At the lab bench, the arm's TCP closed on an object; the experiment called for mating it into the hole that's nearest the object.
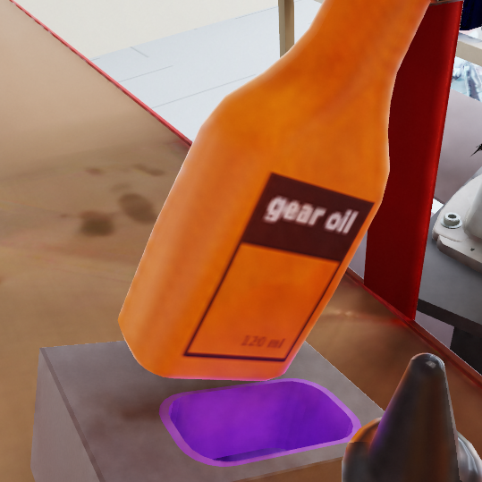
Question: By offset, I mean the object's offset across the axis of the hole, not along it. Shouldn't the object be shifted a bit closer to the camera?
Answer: Yes
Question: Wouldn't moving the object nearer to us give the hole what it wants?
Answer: Yes
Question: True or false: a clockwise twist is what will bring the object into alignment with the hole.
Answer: True
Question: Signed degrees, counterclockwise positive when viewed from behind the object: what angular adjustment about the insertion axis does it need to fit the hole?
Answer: -2
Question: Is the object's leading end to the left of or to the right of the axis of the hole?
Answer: Left
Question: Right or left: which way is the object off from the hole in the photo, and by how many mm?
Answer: Left, 23.3 mm
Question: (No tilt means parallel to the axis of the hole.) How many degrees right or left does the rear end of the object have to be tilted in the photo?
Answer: 14° left.
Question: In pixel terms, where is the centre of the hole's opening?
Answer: [263, 416]
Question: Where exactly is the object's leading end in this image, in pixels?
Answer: [201, 352]
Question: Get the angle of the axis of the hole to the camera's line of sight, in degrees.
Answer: 56 degrees
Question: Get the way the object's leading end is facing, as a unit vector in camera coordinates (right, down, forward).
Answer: [-0.41, 0.82, 0.39]
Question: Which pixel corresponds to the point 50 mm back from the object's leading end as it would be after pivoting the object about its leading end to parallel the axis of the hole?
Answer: [230, 201]
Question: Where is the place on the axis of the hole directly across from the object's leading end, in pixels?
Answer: [272, 381]
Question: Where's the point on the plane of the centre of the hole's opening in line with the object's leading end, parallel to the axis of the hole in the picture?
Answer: [194, 387]
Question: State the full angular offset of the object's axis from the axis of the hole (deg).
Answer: 14 degrees
